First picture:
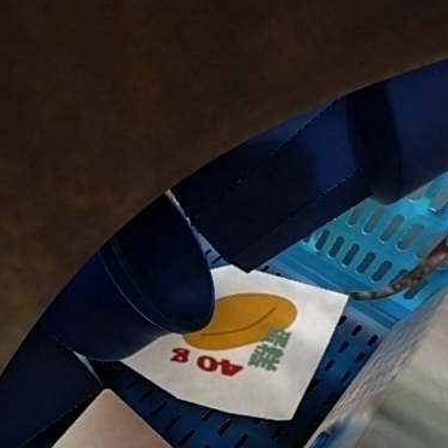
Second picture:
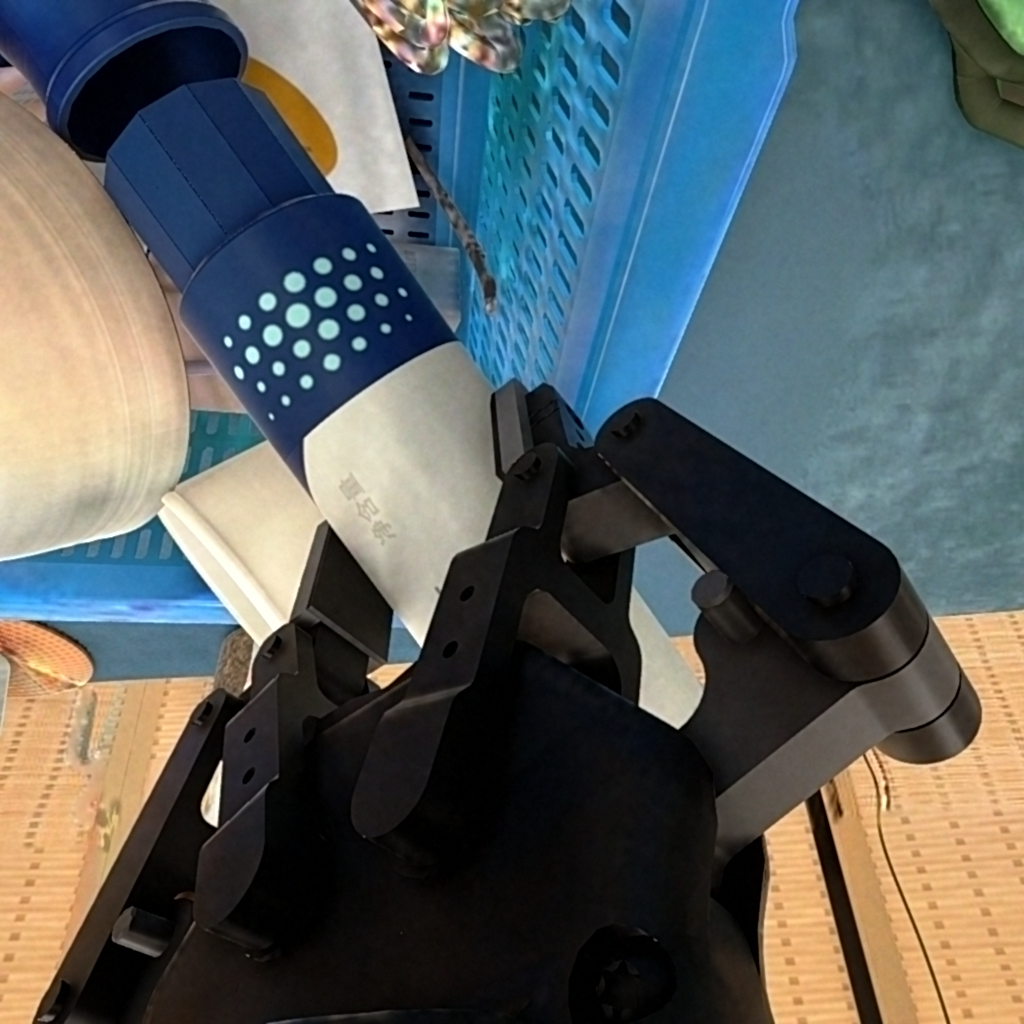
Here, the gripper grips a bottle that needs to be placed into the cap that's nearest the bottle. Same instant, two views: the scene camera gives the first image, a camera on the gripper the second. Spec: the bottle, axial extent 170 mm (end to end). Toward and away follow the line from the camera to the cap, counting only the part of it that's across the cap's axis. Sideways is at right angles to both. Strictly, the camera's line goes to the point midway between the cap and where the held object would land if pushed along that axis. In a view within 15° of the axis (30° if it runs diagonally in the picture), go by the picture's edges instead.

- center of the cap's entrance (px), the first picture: (171, 250)
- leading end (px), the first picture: (206, 199)
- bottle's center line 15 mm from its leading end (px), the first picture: (259, 154)
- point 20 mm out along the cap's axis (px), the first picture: (234, 214)
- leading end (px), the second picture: (192, 151)
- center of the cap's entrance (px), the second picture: (158, 97)
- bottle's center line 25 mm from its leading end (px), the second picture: (260, 245)
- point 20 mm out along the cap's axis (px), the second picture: (214, 177)
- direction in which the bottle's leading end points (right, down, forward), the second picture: [-0.58, -0.81, -0.08]
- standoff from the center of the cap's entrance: 15 mm
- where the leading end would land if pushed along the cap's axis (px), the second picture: (146, 86)
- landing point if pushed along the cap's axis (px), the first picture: (158, 229)
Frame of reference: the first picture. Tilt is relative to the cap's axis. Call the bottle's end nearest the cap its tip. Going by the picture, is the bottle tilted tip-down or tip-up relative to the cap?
tip-down
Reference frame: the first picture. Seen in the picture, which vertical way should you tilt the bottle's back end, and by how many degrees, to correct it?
Down, 8°
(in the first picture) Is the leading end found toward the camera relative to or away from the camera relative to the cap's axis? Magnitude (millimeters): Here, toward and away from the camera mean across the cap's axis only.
0 mm
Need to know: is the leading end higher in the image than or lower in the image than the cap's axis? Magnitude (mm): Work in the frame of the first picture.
6 mm higher
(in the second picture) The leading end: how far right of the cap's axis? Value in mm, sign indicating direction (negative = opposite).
-1
